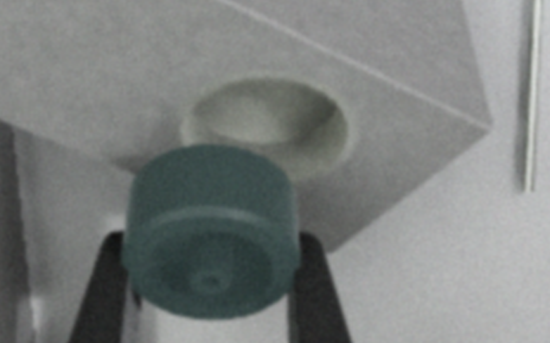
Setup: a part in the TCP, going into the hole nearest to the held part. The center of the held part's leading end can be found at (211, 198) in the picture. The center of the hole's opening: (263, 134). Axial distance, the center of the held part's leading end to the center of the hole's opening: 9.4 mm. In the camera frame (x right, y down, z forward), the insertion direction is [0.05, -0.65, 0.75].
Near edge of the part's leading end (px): (210, 138)
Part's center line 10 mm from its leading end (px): (210, 263)
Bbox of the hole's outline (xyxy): [181, 77, 347, 184]
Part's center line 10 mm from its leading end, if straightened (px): (209, 267)
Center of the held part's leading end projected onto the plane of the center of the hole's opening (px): (213, 140)

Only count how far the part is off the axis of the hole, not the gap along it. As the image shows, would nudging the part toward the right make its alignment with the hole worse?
No

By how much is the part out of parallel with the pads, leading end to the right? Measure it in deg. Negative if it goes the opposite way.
0

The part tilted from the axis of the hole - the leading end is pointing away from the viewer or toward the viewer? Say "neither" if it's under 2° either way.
Away

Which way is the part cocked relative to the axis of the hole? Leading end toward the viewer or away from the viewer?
Away
